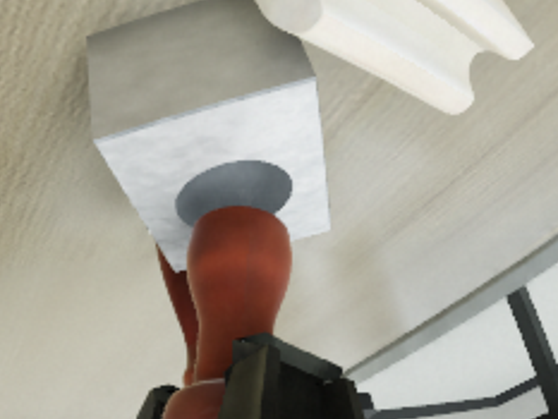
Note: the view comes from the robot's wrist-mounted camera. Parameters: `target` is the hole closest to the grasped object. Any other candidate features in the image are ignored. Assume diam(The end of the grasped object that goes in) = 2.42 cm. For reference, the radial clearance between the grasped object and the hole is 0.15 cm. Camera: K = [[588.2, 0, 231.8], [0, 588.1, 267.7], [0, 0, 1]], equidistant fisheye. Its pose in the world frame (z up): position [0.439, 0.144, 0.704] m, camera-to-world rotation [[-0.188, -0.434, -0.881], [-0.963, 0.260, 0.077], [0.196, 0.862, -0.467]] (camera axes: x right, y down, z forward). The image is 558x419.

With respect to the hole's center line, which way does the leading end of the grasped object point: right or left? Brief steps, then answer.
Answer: Leading end at (240, 234)
20 mm back along its center line: (237, 309)
If it were straight, that would be at (258, 310)
The difference has a component of 20.4 px left
At about 4.57 px/mm, that's 20.4 / 4.57 = 4.5 mm
Its rear end leans asin(4.5 / 20) = 13° that way, so its leading end points right
Final answer: Right
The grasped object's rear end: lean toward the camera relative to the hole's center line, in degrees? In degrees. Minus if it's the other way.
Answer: 6
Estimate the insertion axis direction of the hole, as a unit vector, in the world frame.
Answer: [0.00, 0.00, -1.00]
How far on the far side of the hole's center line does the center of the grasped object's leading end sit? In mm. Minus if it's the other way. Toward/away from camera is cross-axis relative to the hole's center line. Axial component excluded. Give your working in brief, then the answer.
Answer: Leading end at (240, 234), hole at (234, 198)
Gap along the axis ≈ 4.2 mm
Pushed straight in, it lands at (236, 220)
Its miss has a component of 21.6 px away from the camera
Scale that way ≈ 2.35 px/mm
Offset = 21.6 / 2.35 = 9.2 mm
Final answer: 9.2
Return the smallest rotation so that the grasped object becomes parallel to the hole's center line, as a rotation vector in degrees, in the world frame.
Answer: [13, -7, 0]
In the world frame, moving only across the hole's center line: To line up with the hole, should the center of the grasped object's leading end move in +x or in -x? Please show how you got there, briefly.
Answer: Move right ≈ 0.7 mm, along [-0.05, -1.00, 0.00]
Move away from the camera ≈ -9.2 mm, along [-1.00, 0.05, 0.00]
x: 0.7 × -0.05 + -9.2 × -1.0 = 9.2 mm
Final answer: +x
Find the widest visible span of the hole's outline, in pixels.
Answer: 120 px
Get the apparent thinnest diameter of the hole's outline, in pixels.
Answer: 68 px
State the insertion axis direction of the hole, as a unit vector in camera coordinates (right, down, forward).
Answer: [-0.20, -0.86, 0.47]
